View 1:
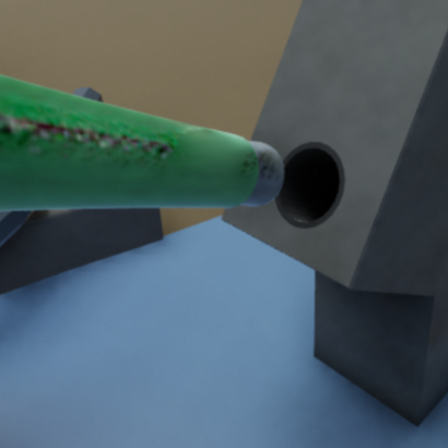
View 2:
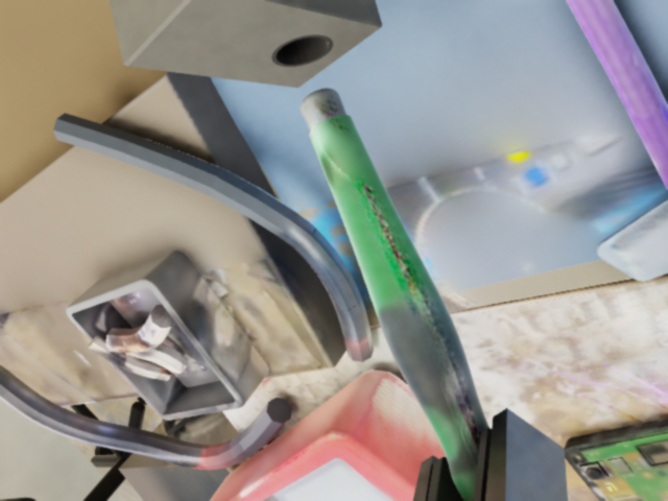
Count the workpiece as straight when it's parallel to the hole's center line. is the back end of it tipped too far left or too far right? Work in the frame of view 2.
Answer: right
